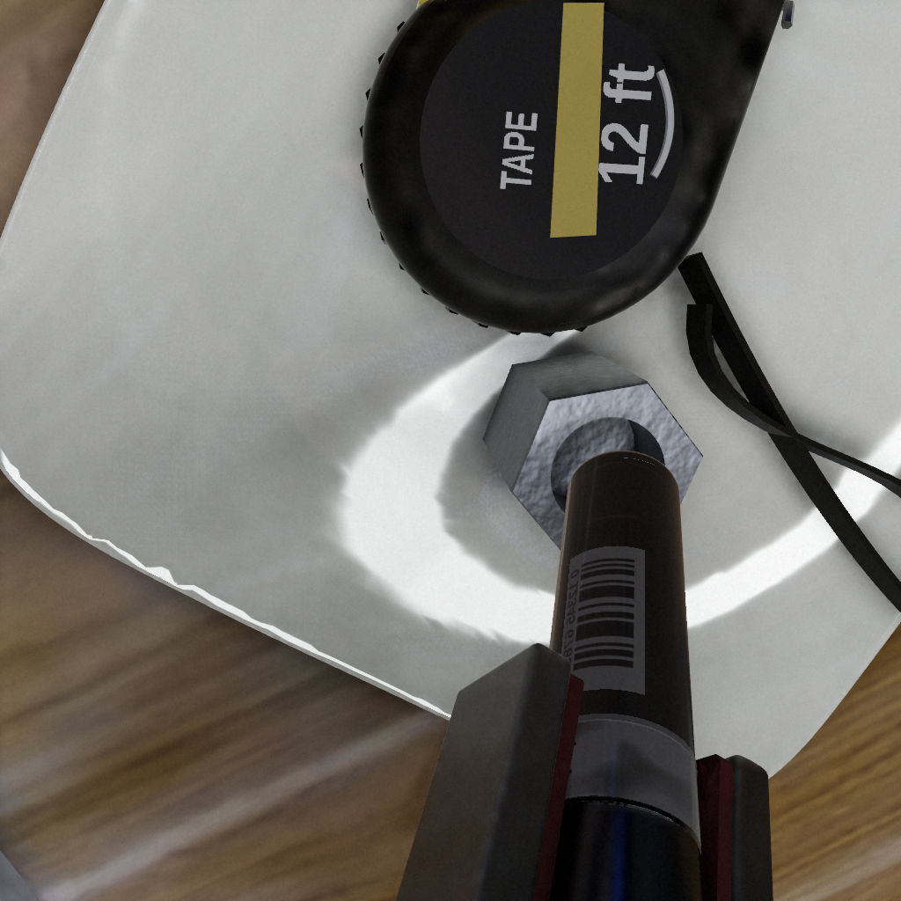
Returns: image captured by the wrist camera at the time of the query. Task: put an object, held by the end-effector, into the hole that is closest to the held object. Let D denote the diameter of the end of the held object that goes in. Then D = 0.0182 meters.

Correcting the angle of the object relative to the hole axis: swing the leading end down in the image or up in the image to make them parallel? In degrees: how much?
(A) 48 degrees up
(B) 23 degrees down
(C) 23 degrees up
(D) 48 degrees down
B
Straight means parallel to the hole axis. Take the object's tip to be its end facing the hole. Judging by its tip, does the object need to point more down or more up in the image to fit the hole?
down
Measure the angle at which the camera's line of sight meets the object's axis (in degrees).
40
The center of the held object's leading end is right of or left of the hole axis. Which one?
left
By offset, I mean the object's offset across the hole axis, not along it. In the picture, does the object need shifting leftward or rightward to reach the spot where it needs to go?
It needs shifting rightward.
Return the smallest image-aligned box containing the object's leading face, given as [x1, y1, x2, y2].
[568, 447, 679, 530]
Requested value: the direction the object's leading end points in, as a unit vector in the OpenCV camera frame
[0.18, -0.61, 0.77]
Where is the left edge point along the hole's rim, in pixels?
(550, 475)
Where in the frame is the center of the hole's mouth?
(608, 474)
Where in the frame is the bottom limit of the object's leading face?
(620, 530)
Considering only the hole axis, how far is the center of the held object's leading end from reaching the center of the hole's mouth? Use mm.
11.0 mm
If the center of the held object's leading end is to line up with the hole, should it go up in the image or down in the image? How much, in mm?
0.5 mm down
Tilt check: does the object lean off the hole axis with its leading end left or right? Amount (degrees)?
15 degrees right
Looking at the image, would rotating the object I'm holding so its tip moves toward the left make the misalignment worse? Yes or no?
No
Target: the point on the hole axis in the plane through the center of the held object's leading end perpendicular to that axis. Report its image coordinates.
(626, 493)
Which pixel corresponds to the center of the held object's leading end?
(622, 490)
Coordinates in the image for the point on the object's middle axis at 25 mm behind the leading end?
(619, 603)
